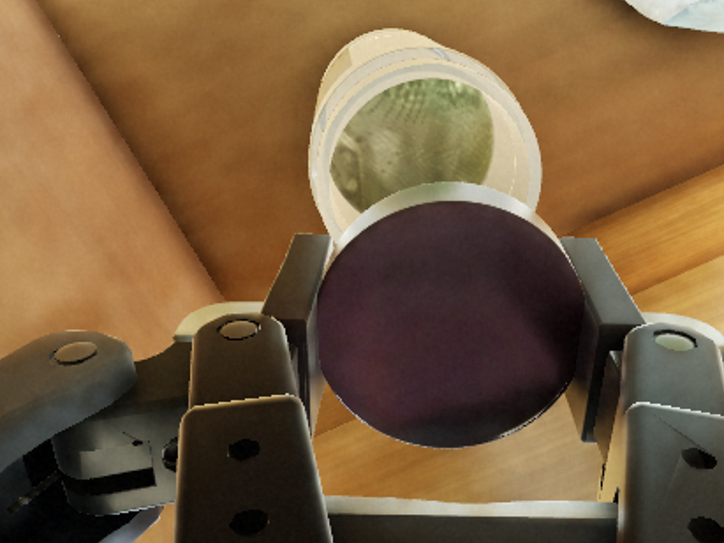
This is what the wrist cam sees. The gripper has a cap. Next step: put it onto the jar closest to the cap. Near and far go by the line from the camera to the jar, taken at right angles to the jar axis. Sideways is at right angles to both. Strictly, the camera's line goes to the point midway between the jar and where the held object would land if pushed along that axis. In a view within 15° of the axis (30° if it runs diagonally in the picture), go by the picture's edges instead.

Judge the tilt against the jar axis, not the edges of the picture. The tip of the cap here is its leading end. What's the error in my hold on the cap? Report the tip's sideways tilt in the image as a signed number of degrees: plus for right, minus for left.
6.1°
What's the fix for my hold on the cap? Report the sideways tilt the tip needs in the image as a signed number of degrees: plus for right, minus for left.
-6.1°
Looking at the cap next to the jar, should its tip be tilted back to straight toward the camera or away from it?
Its tip should be tilted back toward the camera.
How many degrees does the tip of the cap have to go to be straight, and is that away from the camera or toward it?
3.4°, toward the camera
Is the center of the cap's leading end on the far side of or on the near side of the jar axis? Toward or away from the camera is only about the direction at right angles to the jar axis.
Far side
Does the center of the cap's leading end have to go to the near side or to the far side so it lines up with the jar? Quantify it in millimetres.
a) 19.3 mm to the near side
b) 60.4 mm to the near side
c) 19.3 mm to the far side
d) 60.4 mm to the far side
a
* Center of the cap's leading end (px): (447, 306)
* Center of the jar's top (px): (430, 185)
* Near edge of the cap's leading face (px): (396, 192)
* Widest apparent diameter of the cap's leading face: 252 px
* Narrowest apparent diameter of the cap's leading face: 230 px
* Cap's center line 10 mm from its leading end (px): (449, 331)
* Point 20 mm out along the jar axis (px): (450, 221)
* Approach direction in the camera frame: [-0.11, -0.45, 0.89]
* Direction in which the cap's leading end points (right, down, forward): [0.01, -0.44, 0.90]
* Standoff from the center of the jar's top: 5.8 mm
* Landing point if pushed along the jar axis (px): (442, 293)
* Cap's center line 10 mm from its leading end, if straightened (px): (456, 332)
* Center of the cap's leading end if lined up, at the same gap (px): (435, 194)
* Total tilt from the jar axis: 7.0°
